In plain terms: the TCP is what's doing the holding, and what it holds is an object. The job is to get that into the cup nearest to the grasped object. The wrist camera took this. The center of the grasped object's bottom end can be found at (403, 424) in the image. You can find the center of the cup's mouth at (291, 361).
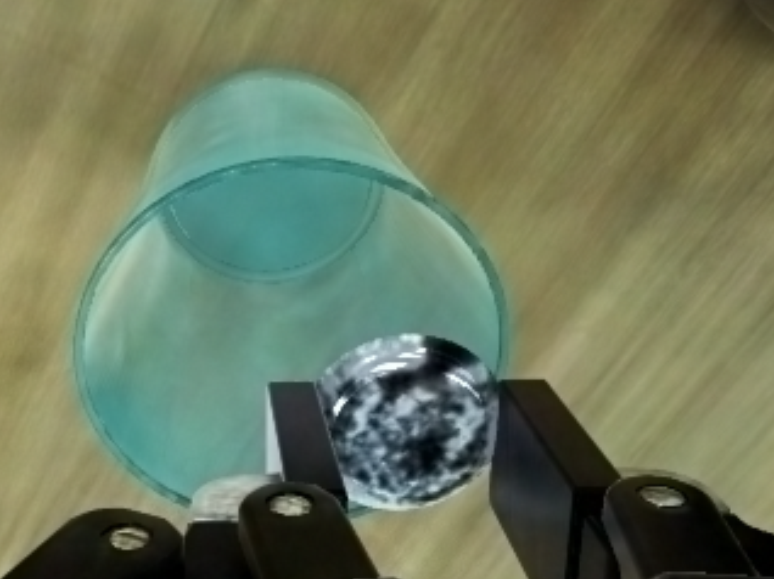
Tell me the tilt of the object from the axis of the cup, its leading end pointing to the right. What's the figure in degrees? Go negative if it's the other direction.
-1

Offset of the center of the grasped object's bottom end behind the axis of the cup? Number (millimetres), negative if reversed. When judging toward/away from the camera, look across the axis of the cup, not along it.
-4.6

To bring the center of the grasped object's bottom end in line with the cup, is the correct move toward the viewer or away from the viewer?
away

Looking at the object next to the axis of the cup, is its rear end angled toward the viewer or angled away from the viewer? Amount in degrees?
4° toward

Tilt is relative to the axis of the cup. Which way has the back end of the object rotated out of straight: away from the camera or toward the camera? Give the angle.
Toward the camera, 4°
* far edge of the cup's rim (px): (324, 518)
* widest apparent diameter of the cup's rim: 417 px
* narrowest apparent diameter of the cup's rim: 349 px
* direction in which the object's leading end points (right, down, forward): [0.00, -0.42, 0.91]
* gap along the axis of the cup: 30.0 mm
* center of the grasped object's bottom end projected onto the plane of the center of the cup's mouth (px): (376, 323)
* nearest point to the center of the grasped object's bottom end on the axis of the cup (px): (303, 466)
